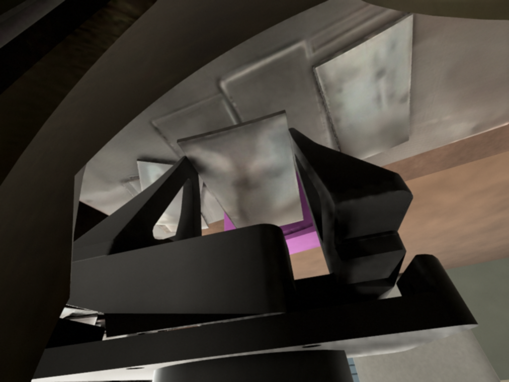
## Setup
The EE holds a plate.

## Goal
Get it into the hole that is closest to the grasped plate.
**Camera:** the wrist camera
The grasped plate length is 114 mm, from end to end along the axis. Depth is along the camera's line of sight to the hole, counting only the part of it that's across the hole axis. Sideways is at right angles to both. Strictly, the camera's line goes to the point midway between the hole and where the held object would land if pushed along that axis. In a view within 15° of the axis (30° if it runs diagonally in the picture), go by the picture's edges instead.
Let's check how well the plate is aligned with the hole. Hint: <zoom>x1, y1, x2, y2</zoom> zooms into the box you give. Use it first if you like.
<zoom>110, 50, 360, 300</zoom>
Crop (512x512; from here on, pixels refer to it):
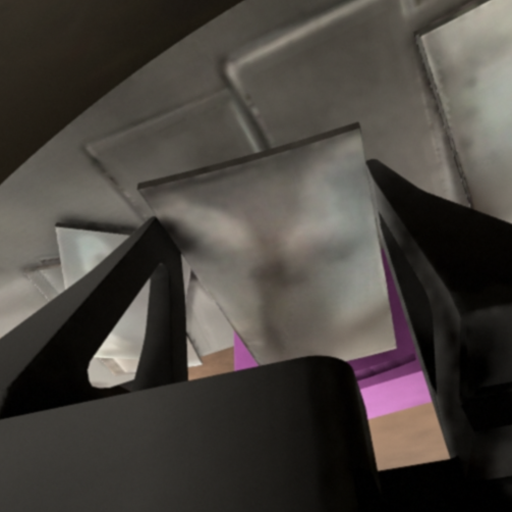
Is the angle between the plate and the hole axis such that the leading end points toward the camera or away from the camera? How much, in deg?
Away, 6°
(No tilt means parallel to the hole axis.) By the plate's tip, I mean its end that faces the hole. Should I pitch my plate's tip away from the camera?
No.
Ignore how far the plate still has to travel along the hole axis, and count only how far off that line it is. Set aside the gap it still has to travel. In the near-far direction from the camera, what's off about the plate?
It's too far from the camera.
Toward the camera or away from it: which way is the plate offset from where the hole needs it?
Away
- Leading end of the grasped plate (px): (329, 360)
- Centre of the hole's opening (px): (351, 377)
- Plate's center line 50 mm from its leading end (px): (303, 297)
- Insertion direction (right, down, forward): [0.45, 0.50, 0.74]
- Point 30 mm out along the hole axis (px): (325, 351)
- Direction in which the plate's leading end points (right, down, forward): [0.25, 0.58, 0.78]
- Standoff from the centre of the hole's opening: 0.0148 m
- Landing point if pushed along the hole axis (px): (341, 372)
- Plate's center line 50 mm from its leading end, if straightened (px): (275, 307)
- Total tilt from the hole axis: 13°
